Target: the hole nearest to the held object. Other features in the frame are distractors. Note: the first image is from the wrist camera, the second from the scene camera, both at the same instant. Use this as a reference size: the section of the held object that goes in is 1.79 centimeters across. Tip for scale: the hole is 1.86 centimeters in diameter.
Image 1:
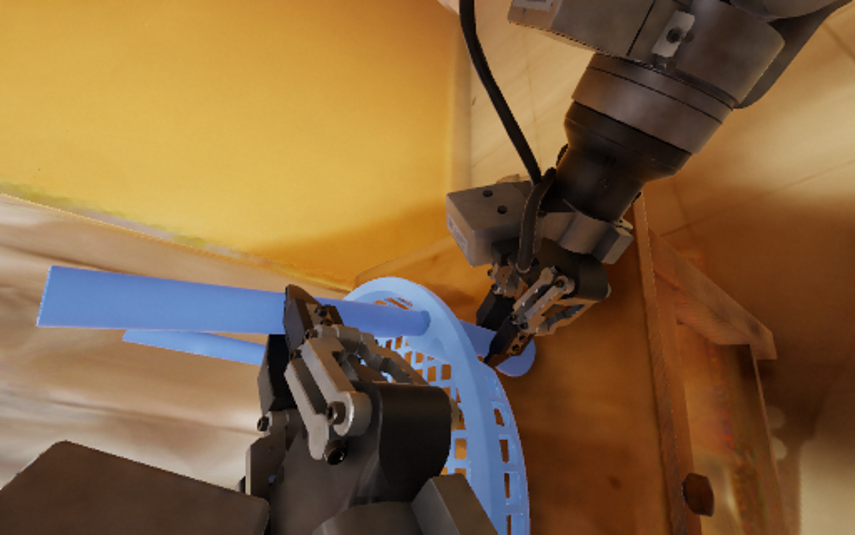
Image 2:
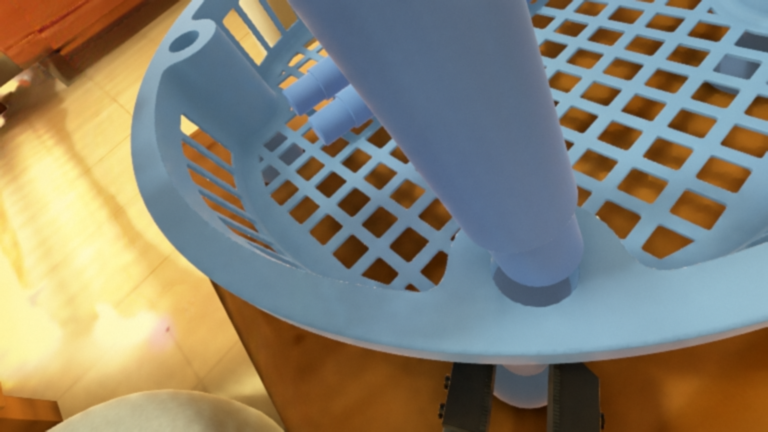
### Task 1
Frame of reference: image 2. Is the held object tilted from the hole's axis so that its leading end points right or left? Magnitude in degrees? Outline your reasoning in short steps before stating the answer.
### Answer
Leading end at [538, 250]
50 mm back along its center line: [450, 76]
If it were straight, that would be at [568, 52]
The difference has a component of 116.0 px left
At about 8.68 px/mm, that's 116.0 / 8.68 = 13.4 mm
Its rear end leans asin(13.4 / 50) = 16° that way, so its leading end points right
Answer: right, 16°

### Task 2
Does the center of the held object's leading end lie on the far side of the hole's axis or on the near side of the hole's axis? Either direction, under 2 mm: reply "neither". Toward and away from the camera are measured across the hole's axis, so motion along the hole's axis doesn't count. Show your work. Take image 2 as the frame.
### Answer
Image 2: leading end at [538, 250], hole at [533, 266]
Image 1: leading end at [415, 323], hole at [421, 323]
Let g be the gap along the axis, d the offset away from image 2's camera, and s the offset to the right in image 2
s ≈ 0.7 mm
In image 2 it looks 3.7 mm out along the axis: 0.41 g + 0.91 d - 0.01 s = 3.7
In image 1 it looks 4.0 mm out along the axis: 0.82 g + 0.37 d + 0.43 s = 4.0
Solving: g = 3.4 mm, d = 2.6 mm
Answer: far side
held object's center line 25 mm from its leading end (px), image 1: [389, 321]
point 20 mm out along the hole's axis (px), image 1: [398, 315]
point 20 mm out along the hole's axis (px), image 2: [539, 221]
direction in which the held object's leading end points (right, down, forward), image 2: [0.52, 0.51, 0.69]
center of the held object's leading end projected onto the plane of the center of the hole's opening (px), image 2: [537, 256]
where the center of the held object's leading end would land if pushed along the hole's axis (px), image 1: [419, 324]

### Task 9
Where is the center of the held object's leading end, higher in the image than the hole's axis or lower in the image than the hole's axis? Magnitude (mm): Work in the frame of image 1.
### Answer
lower, 1.5 mm

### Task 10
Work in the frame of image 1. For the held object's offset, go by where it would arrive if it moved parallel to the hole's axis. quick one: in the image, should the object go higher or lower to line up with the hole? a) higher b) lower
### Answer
a
